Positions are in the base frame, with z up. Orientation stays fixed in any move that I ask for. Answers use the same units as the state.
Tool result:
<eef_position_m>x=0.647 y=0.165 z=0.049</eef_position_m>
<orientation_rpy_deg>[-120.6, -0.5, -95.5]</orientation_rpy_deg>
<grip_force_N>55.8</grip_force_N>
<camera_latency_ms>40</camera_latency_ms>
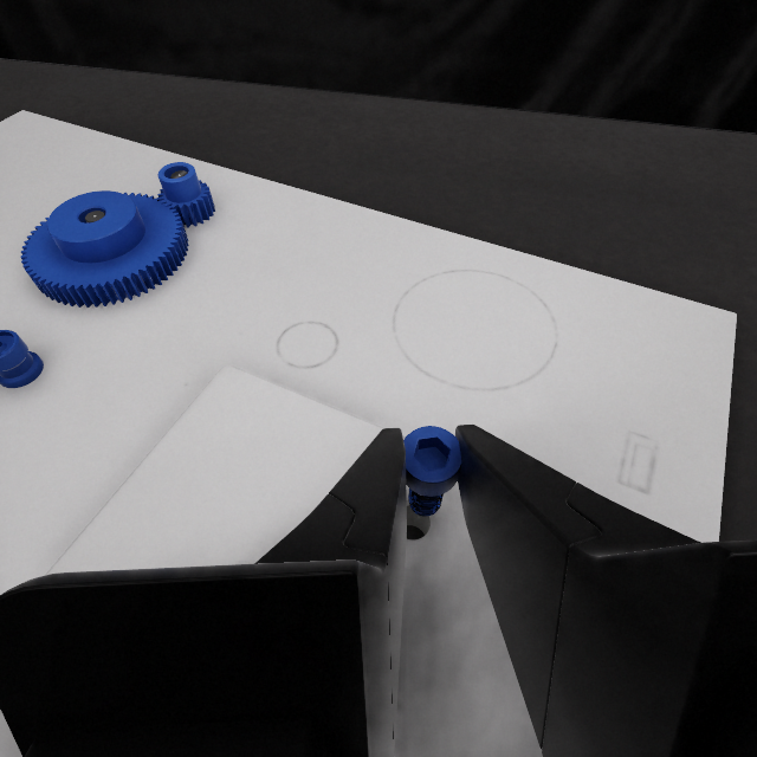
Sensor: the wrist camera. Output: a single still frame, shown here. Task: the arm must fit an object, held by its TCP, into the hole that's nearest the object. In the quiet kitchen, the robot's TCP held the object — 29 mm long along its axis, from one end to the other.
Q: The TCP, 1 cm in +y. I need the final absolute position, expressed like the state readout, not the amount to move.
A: x=0.647 y=0.175 z=0.049
